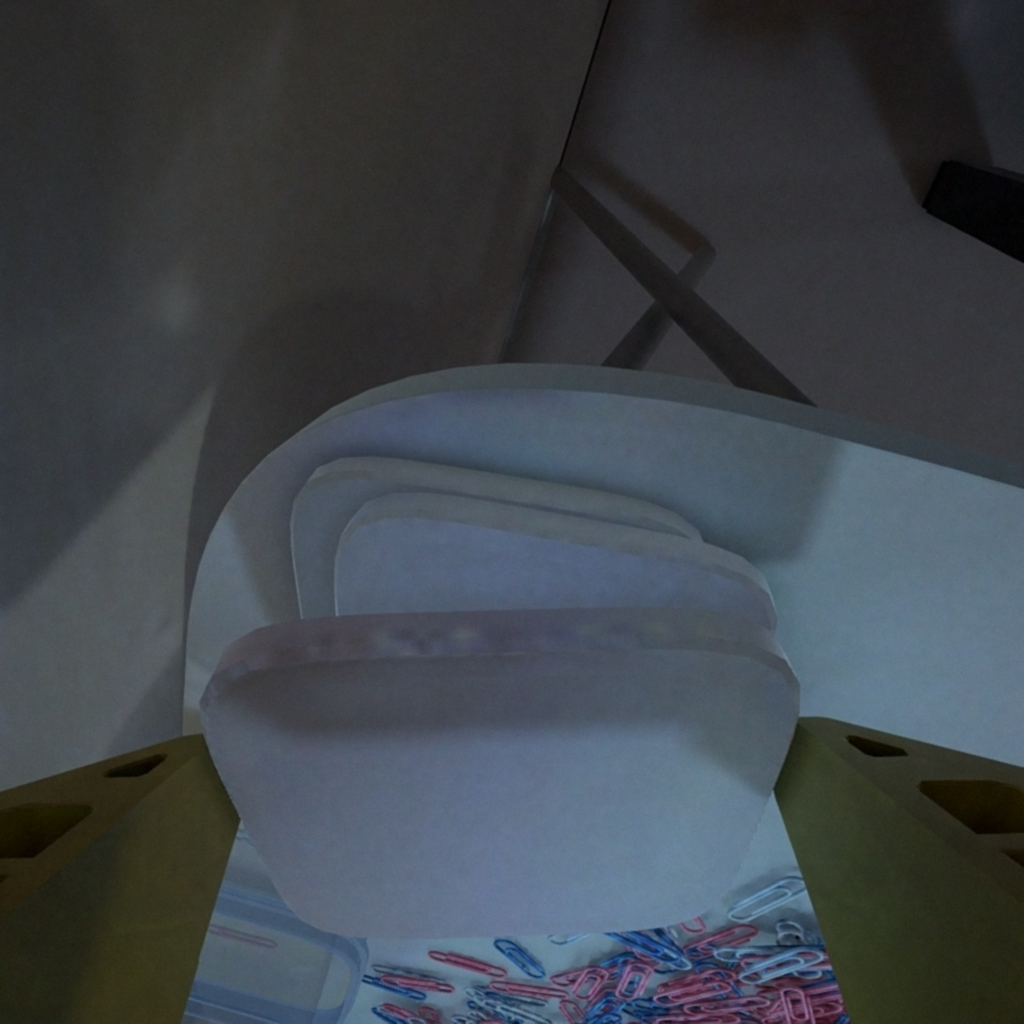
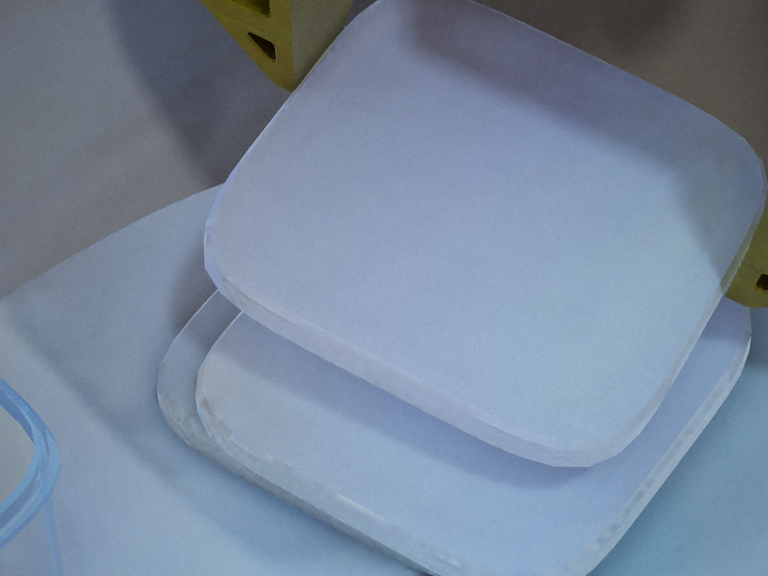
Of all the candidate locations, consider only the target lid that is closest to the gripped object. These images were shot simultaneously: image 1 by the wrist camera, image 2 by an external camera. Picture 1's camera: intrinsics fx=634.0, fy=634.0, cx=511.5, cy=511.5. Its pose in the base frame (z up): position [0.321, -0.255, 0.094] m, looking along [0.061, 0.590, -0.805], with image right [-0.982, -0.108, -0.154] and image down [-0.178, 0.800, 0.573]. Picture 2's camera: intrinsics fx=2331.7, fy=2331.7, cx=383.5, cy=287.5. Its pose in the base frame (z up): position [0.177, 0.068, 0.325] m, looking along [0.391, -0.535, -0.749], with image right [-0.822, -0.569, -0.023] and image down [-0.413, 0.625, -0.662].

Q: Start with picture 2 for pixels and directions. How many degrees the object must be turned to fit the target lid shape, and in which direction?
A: 7.0° clockwise

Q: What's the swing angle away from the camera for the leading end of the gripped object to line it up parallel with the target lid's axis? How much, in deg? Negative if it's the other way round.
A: -4.6

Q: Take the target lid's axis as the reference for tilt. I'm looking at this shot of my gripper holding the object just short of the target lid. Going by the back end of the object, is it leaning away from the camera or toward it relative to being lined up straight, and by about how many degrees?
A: Toward the camera, 4.6°

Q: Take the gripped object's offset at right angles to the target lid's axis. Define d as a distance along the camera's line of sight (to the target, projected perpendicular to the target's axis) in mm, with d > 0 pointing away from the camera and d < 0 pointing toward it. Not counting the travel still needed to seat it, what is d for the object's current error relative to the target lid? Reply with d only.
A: 6.6

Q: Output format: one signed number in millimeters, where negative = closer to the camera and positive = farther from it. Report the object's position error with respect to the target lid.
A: 6.6

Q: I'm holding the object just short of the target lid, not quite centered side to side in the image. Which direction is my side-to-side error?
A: Rightward.

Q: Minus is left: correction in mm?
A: -2.1 mm
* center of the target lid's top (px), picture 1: (531, 693)
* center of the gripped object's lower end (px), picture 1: (505, 790)
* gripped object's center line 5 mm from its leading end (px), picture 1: (505, 821)
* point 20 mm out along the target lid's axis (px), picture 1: (516, 786)
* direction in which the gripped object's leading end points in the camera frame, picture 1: [-0.02, -0.58, 0.81]
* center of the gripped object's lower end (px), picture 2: (489, 221)
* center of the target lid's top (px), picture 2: (476, 347)
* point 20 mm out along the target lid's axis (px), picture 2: (476, 271)
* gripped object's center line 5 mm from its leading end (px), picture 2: (494, 203)
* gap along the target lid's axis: 25.1 mm
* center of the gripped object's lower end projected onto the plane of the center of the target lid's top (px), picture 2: (488, 319)
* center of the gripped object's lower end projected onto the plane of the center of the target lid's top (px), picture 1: (526, 669)
